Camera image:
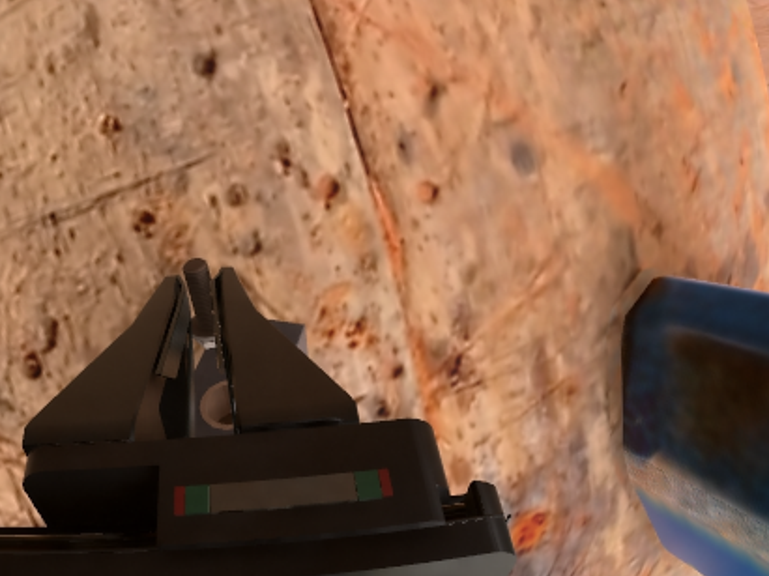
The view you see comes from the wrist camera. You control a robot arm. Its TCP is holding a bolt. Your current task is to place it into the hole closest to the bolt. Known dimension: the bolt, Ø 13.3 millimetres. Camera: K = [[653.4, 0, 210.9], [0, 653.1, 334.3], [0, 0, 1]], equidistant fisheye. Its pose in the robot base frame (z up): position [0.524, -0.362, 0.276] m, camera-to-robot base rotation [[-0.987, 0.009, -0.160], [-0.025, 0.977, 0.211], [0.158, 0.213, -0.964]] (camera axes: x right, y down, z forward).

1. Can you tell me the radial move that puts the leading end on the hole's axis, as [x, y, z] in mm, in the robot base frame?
[-0.1, 0.3, 0.5]
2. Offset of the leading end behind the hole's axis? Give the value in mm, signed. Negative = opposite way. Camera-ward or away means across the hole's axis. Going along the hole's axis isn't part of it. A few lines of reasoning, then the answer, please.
Leading end at (213, 339), hole at (230, 403)
Gap along the axis ≈ 31.0 mm
Pushed straight in, it lands at (229, 402)
Its miss has a component of 1.4 px away from the viewer
Scale that way ≈ 2.42 px/mm
Offset = 1.4 / 2.42 = 0.6 mm
=> +0.6
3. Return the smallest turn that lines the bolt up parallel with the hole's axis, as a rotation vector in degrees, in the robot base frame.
[-8, -2, 0]
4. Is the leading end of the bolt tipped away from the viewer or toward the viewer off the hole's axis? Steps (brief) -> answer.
If it were straight, the bolt would be seen about 43° from end-on
It's seen about 52° from end-on
Its rear end leans 52 - 43 = 9° away from the viewer, so its leading end points toward the viewer
=> toward
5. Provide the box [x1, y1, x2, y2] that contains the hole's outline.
[205, 383, 254, 424]
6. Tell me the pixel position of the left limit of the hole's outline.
(205, 410)
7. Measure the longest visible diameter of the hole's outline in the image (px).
50 px
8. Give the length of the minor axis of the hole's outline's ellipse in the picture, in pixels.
39 px
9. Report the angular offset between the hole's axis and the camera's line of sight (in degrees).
38°
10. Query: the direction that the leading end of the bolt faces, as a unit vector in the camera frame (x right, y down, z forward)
[0.20, 0.76, 0.61]
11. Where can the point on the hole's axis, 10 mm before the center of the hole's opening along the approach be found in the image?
(225, 385)
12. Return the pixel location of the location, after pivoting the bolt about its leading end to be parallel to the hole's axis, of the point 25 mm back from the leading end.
(198, 275)
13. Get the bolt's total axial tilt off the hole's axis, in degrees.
8°
